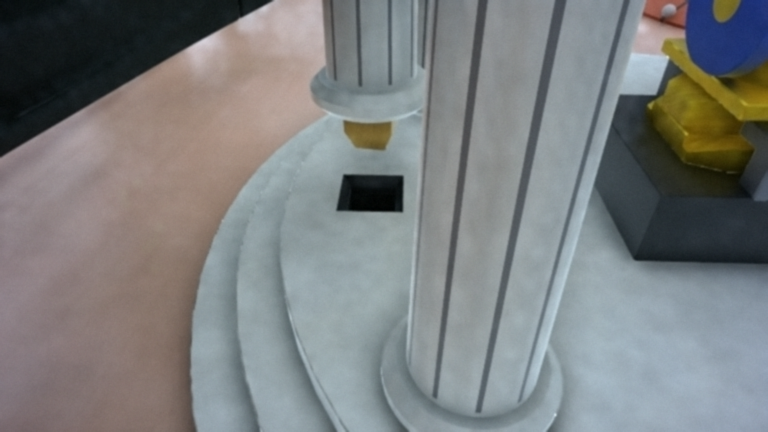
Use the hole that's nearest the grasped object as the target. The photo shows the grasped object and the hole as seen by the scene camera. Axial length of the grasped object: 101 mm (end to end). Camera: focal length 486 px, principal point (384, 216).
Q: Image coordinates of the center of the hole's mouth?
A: (371, 192)
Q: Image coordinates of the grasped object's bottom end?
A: (373, 142)
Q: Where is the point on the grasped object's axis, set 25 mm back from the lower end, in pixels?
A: (370, 35)
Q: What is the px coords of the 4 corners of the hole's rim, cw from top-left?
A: (344, 175), (401, 176), (401, 211), (338, 209)
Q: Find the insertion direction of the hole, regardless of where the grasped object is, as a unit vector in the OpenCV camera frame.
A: [0.01, 0.79, 0.62]
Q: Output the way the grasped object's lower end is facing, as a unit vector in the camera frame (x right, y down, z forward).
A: [0.01, 0.79, 0.61]
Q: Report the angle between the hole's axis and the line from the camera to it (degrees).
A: 55°
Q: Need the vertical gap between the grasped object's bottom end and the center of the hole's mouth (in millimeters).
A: 9.8 mm
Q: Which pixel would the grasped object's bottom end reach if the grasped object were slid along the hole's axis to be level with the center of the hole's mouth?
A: (373, 177)
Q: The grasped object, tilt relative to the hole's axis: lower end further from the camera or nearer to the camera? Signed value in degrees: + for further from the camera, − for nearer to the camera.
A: 0
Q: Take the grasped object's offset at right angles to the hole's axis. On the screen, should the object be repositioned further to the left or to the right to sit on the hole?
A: It should be repositioned further to the left.
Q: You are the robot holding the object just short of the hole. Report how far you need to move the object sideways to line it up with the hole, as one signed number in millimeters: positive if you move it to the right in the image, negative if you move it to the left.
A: -0.7 mm
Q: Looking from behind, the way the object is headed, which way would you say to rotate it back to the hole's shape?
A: Counterclockwise.
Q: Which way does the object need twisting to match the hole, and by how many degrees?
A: Counterclockwise, 9°
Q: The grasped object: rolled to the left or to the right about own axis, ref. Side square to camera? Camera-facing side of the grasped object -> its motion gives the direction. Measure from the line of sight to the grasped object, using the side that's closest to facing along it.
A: left
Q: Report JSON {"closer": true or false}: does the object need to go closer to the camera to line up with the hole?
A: {"closer": true}
